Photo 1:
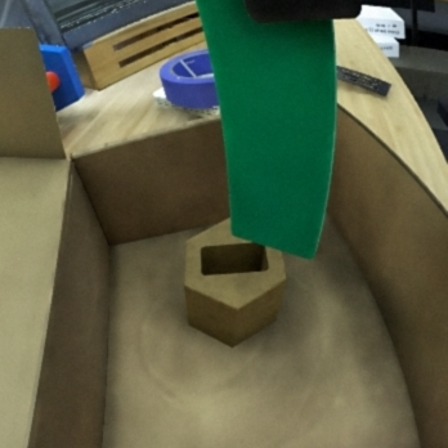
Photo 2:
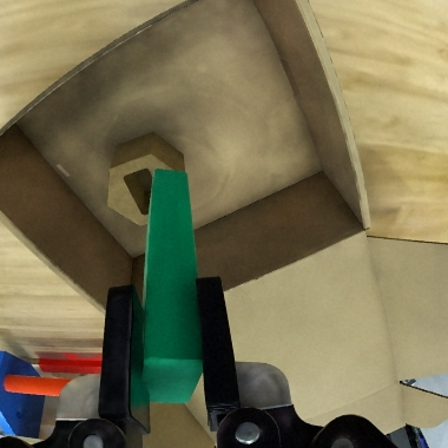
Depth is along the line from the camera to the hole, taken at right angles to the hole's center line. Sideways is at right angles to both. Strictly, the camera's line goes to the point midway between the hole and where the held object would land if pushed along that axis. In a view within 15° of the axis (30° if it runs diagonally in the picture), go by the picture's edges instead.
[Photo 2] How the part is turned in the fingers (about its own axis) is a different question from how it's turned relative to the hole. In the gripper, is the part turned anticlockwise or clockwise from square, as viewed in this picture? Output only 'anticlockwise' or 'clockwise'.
clockwise
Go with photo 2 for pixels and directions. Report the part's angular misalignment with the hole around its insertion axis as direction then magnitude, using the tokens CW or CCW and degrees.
CW 28.2
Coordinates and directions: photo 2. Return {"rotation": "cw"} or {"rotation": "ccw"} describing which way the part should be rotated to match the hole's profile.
{"rotation": "ccw"}
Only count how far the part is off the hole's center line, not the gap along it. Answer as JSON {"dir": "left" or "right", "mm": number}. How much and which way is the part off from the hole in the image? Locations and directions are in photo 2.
{"dir": "right", "mm": 11}
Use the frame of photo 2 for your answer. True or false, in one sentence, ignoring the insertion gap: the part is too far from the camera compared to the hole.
False, it is not too far from the camera.
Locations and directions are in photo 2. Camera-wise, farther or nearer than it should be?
Nearer
